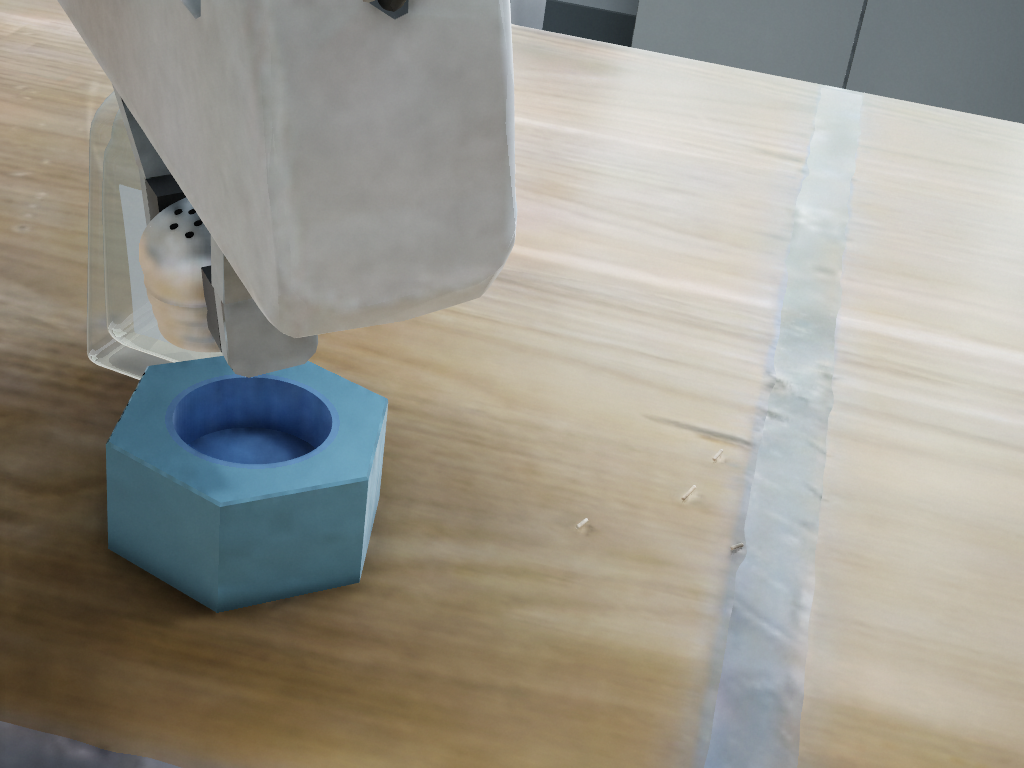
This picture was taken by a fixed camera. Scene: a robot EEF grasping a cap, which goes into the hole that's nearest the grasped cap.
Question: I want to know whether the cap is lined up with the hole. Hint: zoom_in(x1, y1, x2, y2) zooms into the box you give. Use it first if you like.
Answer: zoom_in(60, 240, 370, 550)
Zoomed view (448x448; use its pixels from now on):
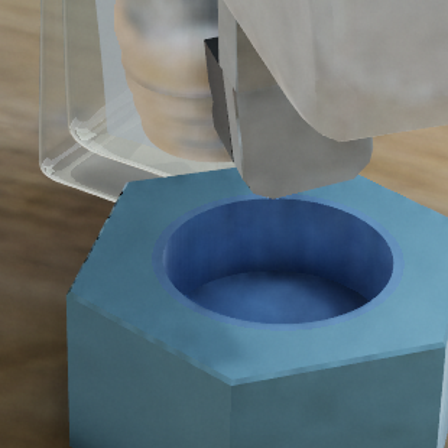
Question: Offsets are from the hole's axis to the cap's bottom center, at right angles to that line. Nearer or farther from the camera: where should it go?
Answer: nearer
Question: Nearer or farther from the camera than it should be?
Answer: farther
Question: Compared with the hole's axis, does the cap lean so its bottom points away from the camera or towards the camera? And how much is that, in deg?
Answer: Away, 5°
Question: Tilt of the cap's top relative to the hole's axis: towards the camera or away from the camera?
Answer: Towards
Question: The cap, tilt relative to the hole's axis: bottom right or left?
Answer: Right
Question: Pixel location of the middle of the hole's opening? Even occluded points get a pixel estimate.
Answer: (279, 258)
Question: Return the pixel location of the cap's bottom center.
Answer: (252, 92)
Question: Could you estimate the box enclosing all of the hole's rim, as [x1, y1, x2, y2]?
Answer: [162, 198, 392, 324]
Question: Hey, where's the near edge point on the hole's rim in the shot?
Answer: (277, 324)
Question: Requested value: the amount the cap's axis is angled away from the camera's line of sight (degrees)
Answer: 57°
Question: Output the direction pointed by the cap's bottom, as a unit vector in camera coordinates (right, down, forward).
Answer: [0.13, 0.77, 0.62]
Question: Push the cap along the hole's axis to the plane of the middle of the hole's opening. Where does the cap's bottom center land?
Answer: (248, 236)
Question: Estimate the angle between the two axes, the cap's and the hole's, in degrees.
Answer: 16°
